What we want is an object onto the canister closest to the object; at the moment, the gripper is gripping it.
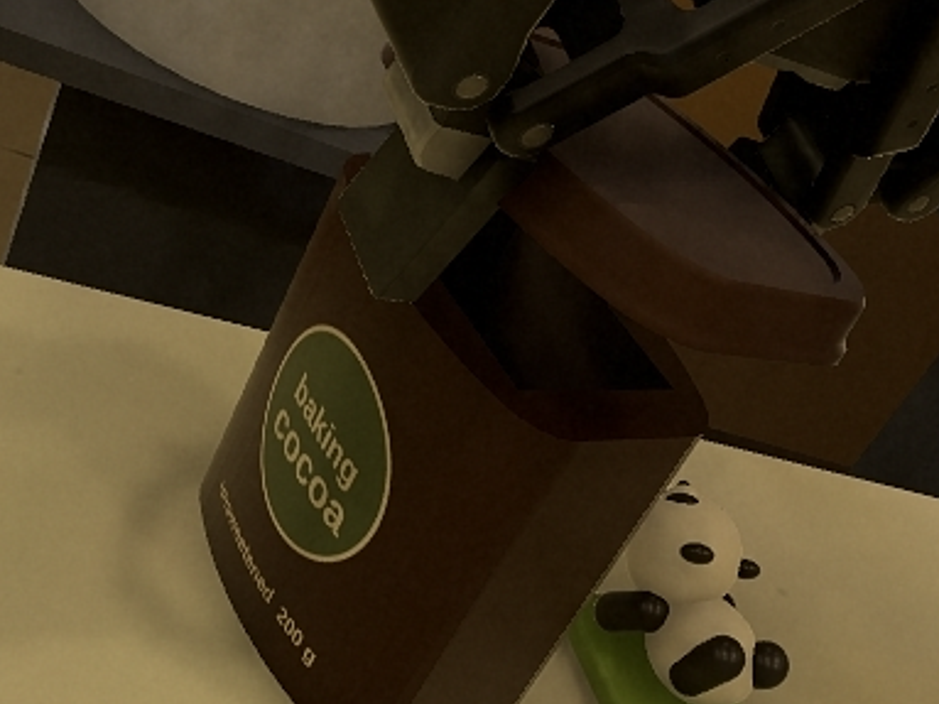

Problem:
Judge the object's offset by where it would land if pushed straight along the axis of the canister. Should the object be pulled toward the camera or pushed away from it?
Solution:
pushed
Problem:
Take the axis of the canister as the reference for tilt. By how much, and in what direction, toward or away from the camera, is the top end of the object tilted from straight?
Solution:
6° away from the camera
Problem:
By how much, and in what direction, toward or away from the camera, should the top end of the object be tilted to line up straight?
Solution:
6° toward the camera
